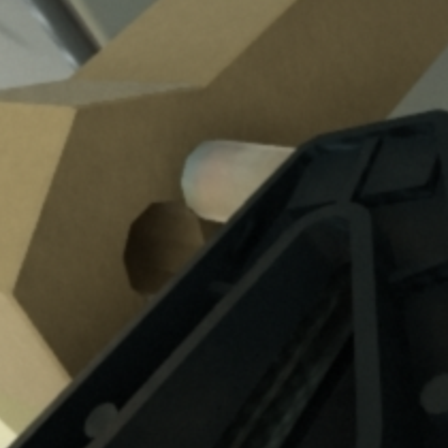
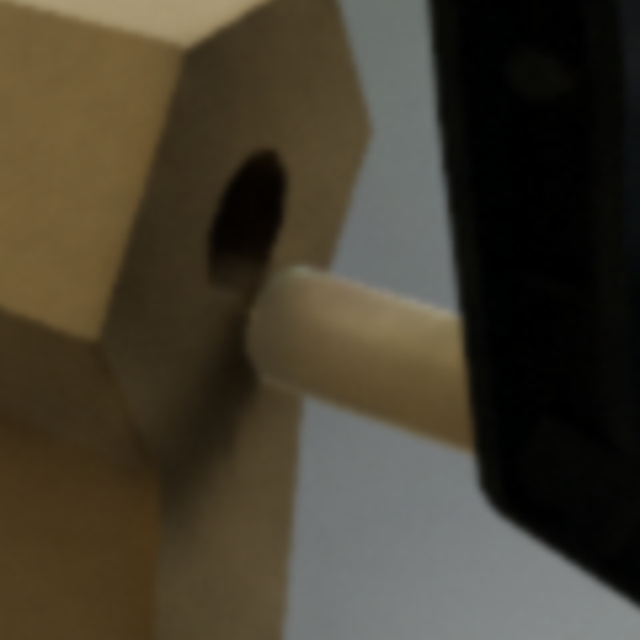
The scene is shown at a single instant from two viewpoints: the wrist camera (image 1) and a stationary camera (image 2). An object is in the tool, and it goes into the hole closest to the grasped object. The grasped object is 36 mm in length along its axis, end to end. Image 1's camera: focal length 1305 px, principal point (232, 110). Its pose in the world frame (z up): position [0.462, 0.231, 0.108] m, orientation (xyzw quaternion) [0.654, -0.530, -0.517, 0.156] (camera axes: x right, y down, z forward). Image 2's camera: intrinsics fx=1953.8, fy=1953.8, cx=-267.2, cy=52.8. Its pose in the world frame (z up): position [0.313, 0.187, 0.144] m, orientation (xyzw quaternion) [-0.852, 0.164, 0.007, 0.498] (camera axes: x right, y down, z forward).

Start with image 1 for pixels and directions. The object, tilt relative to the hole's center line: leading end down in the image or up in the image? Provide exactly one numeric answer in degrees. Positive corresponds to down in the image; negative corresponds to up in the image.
-1
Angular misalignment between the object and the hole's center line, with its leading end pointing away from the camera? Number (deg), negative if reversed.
0
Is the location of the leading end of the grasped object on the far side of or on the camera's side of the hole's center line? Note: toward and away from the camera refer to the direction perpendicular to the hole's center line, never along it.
far side
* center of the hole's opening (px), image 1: (165, 251)
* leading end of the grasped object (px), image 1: (207, 178)
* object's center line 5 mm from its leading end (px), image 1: (243, 183)
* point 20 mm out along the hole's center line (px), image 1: (324, 282)
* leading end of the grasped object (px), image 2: (270, 319)
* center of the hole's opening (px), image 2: (247, 225)
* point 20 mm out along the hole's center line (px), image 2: (592, 332)
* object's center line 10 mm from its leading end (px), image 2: (427, 371)
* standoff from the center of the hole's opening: 0.5 mm
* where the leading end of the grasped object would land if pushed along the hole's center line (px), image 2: (261, 316)
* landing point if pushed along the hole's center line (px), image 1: (203, 177)
